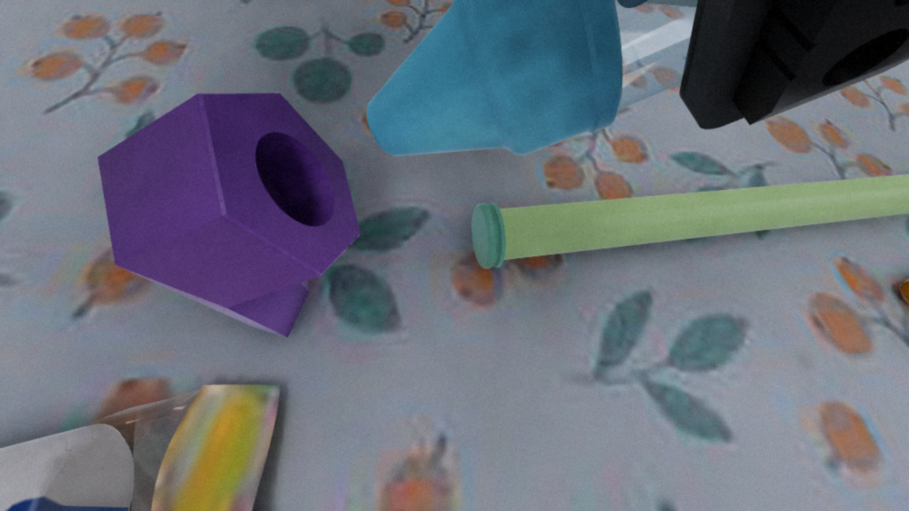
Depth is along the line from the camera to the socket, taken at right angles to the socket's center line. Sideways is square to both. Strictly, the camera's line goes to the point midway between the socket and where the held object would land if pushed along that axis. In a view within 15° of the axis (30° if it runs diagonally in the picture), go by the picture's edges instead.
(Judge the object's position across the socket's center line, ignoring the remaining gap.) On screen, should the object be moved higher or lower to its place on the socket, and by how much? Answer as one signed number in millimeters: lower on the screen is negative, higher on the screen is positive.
-2.1 mm

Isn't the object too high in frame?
Yes

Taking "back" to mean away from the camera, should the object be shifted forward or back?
forward

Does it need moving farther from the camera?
No.
